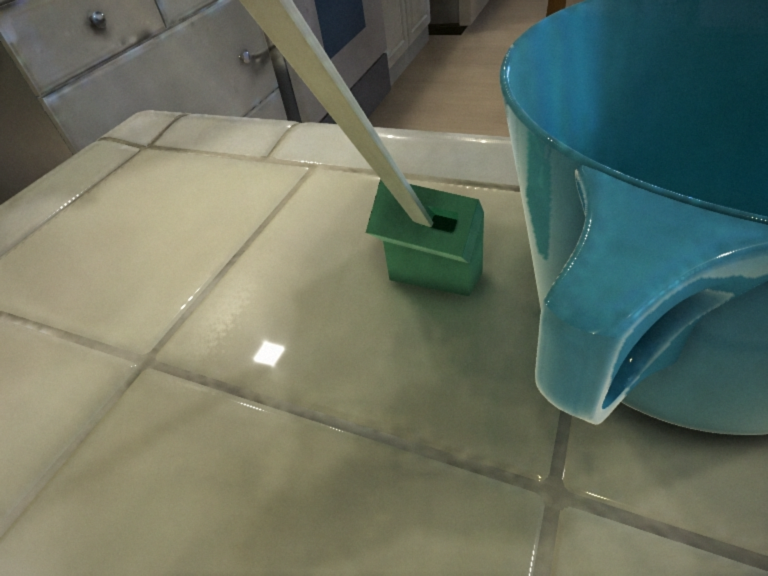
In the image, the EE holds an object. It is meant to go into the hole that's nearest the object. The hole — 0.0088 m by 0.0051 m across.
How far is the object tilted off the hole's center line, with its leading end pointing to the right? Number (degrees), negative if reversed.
-1
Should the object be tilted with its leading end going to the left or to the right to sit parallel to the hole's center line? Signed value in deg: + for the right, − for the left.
1
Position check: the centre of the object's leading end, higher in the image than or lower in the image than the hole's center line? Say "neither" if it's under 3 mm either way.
neither
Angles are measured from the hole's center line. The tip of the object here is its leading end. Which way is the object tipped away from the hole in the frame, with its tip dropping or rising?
dropping
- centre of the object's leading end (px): (423, 222)
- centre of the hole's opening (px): (439, 218)
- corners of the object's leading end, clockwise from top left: (414, 216), (434, 222), (432, 227), (412, 221)
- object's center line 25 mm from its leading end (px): (397, 187)
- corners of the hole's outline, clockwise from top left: (424, 204), (459, 212), (453, 233), (418, 224)
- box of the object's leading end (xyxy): [412, 216, 434, 227]
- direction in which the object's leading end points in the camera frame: [0.26, 0.12, 0.96]
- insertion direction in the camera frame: [0.27, 0.04, 0.96]
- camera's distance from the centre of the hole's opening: 11.8 cm
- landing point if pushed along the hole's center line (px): (428, 226)
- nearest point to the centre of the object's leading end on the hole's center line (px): (434, 214)
